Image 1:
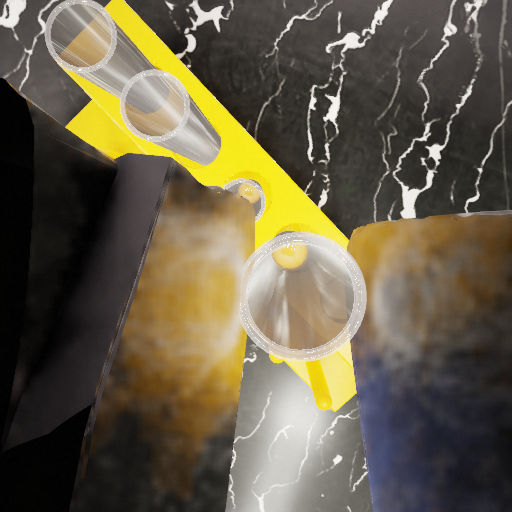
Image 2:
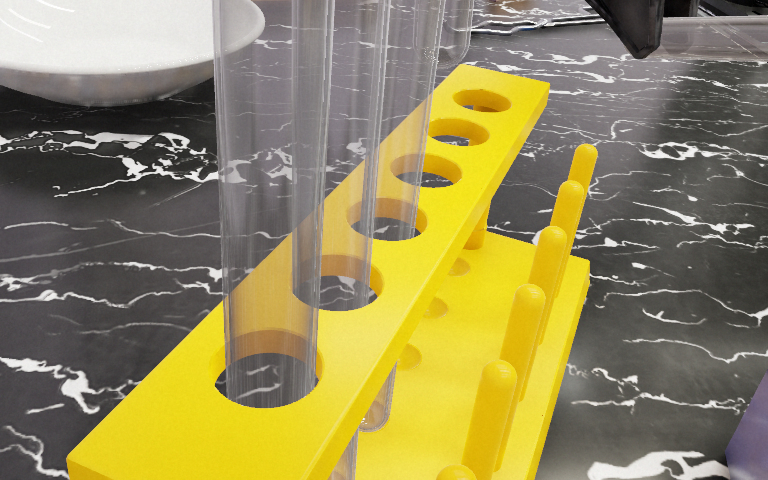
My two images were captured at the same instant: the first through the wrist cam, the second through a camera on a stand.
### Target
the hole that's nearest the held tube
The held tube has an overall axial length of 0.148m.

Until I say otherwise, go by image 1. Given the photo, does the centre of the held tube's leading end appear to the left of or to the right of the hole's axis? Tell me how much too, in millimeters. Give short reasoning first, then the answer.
Leading end at (289,250), hole at (296,248)
Gap along the axis ≈ 34.5 mm
Pushed straight in, it lands at (285,240)
Its miss has a component of 11.2 px to the left
Scale that way ≈ 2.26 px/mm
Offset = 11.2 / 2.26 = 5.0 mm
Answer: Left, 5.0 mm

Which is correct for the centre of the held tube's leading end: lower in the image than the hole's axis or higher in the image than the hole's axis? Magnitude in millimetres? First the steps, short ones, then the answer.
Leading end at (289,250), hole at (296,248)
Gap along the axis ≈ 34.5 mm
Pushed straight in, it lands at (285,240)
Its miss has a component of 7.1 px toward the top of the picture
Scale that way ≈ 2.24 px/mm
Offset = 7.1 / 2.24 = 3.2 mm
Answer: Higher, 3.2 mm

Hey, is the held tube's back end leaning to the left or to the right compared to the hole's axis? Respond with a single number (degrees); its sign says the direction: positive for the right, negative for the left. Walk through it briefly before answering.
Leading end at (289,250)
50 mm back along its center line: (290,256)
If it were straight, that would be at (297,271)
The difference has a component of 6.9 px to the left
At about 3.41 px/mm, that's 6.9 / 3.41 = 2.0 mm
Its back end leans asin(2.0 / 50) = 2° that way, so its leading end points to the right
Answer: -2

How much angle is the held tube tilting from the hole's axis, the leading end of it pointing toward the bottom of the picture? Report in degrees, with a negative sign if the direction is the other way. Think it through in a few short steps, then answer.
Leading end at (289,250)
50 mm back along its center line: (290,256)
If it were straight, that would be at (297,271)
The difference has a component of 14.4 px toward the top of the picture
At about 3.37 px/mm, that's 14.4 / 3.37 = 4.3 mm
Its back end leans asin(4.3 / 50) = 5° that way, so its leading end points toward the bottom of the picture
Answer: +5
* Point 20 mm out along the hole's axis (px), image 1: (299,253)
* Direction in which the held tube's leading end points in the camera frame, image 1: [0.05, -0.05, 1.00]
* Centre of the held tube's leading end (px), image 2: (439,66)
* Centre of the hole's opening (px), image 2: (426,169)
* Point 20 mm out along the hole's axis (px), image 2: (434,108)
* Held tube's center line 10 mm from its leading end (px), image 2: (442,31)
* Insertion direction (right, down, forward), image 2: [-0.09, 0.83, 0.55]
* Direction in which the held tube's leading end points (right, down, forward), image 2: [-0.03, 0.79, 0.61]
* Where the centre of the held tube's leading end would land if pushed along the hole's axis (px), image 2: (424,178)
